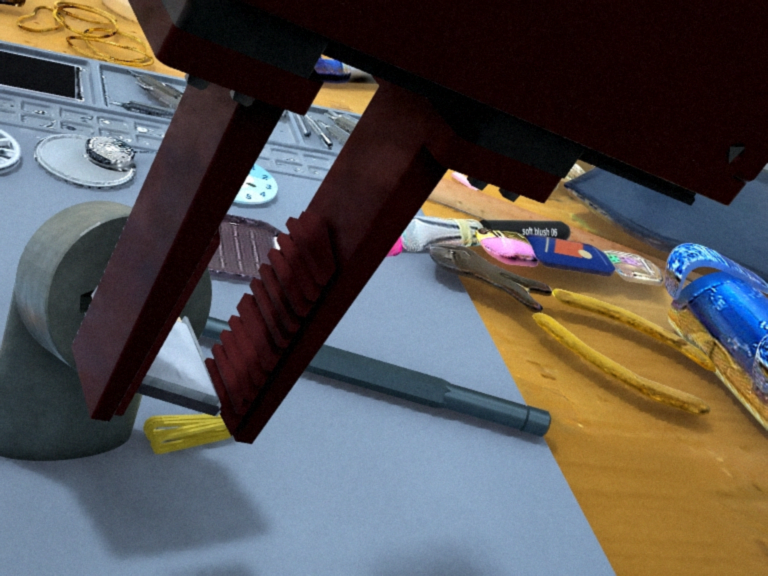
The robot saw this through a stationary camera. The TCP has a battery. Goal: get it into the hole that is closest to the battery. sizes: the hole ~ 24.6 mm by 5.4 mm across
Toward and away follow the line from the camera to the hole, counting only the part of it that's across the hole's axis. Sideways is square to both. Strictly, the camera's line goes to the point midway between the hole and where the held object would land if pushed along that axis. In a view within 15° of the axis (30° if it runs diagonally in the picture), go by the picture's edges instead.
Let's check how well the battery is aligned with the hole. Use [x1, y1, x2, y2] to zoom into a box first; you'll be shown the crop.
[20, 190, 270, 440]
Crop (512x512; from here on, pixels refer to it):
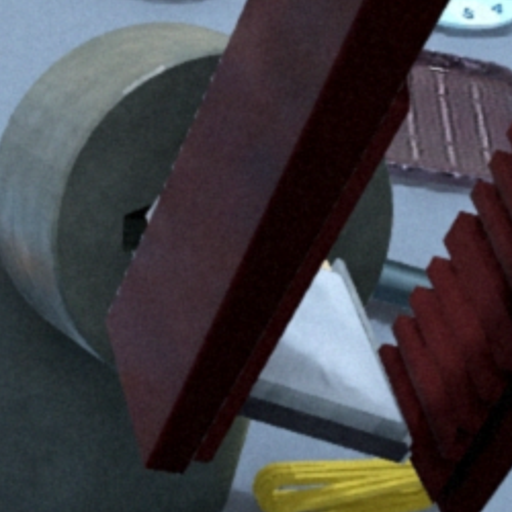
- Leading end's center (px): x=246, y=236
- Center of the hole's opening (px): x=231, y=227
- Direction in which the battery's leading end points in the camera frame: [-0.38, -0.59, 0.71]
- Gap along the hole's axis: 7.5 mm
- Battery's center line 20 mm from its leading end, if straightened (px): x=324, y=278
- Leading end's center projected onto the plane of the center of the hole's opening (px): x=219, y=222
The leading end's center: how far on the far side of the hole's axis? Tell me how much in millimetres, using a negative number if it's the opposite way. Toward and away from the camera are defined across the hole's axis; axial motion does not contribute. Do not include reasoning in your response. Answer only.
-1.5
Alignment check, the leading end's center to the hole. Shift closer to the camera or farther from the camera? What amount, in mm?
1.5 mm farther
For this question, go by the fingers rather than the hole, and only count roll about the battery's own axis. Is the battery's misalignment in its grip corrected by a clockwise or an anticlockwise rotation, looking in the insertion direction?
Anticlockwise
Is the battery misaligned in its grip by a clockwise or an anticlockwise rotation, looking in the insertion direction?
Clockwise
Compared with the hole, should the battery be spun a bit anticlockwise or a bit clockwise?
anticlockwise
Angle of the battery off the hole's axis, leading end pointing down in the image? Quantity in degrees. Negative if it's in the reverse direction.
-25
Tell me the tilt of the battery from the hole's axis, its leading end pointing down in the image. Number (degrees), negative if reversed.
-25
